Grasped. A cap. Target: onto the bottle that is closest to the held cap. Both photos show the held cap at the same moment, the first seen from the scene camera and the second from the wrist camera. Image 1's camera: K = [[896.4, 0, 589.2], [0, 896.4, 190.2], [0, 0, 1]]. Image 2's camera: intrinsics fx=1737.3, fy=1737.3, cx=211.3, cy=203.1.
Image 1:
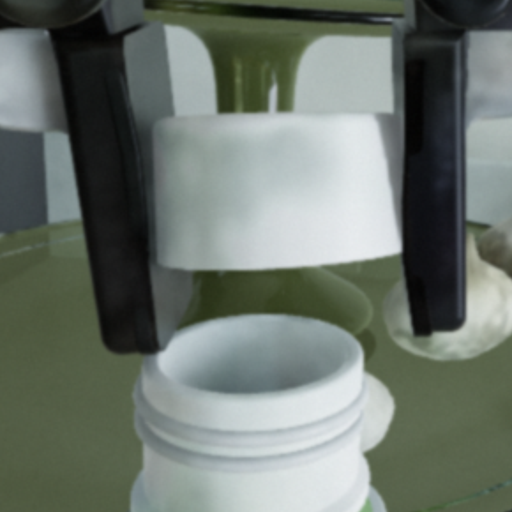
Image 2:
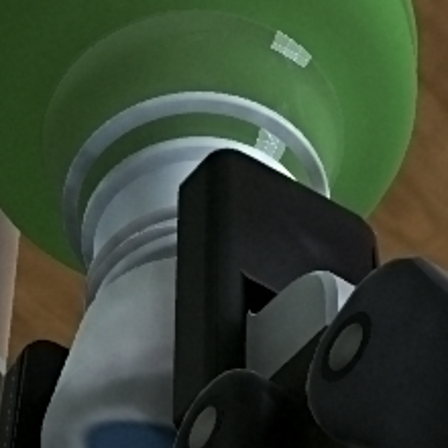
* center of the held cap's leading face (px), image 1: (290, 253)
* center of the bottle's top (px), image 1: (257, 351)
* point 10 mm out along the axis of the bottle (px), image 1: (257, 275)
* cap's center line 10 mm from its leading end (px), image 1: (286, 173)
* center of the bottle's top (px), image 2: (203, 332)
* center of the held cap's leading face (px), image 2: (210, 372)
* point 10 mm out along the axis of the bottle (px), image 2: (206, 389)
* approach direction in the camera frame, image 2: [-0.03, -0.57, 0.82]
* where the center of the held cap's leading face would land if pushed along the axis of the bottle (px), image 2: (206, 303)
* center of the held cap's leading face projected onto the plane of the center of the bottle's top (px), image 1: (289, 343)

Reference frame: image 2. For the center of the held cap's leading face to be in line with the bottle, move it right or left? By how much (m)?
0.0006 m left

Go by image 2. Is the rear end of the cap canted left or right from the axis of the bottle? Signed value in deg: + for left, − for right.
12

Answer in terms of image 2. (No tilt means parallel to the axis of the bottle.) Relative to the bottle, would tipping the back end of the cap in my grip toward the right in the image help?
Yes

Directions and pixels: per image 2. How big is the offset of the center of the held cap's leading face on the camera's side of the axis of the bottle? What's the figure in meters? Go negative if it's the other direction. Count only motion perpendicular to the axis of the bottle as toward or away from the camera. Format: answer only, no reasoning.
0.0042

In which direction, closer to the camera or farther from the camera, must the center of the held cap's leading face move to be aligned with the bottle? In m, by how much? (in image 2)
0.0042 m farther

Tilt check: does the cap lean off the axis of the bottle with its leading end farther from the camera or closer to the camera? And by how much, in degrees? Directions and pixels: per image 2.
4° farther

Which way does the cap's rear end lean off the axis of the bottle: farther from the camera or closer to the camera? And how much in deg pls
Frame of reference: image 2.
4° closer

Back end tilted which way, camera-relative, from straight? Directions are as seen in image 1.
Away from the camera.

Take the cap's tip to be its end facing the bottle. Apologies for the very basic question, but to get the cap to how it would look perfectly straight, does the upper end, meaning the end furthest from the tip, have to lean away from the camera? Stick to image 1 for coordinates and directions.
No
